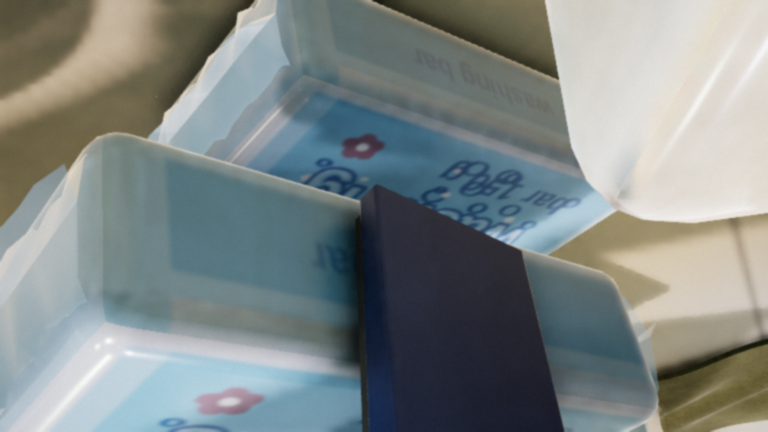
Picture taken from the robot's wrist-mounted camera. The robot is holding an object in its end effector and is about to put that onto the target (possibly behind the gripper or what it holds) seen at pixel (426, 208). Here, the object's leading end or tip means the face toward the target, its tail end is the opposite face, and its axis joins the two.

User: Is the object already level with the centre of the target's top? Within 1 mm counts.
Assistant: no
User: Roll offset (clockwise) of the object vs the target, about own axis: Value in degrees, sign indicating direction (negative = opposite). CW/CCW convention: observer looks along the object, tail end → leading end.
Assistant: 1
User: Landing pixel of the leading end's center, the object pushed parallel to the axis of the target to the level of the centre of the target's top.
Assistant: (297, 143)
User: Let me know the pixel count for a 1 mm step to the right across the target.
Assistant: 4.7
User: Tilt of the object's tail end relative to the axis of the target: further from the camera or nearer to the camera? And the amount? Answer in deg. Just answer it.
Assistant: nearer, 4 deg
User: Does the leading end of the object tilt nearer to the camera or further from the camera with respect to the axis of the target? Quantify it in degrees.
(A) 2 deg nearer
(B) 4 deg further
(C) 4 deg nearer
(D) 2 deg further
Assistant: B
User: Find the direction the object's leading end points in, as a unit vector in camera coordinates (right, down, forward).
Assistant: [-0.18, -0.82, 0.55]
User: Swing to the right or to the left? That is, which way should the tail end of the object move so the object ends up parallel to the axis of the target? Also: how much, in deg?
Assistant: left, 1 deg
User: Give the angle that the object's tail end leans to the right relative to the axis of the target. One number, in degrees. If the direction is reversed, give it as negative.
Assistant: 1
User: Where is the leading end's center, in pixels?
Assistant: (320, 287)
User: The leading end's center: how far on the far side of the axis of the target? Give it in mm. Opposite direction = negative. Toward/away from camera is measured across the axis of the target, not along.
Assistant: -32.7
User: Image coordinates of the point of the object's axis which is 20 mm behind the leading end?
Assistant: (338, 400)
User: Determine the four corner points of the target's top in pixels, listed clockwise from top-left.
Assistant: (304, 81), (646, 196), (503, 288), (174, 222)
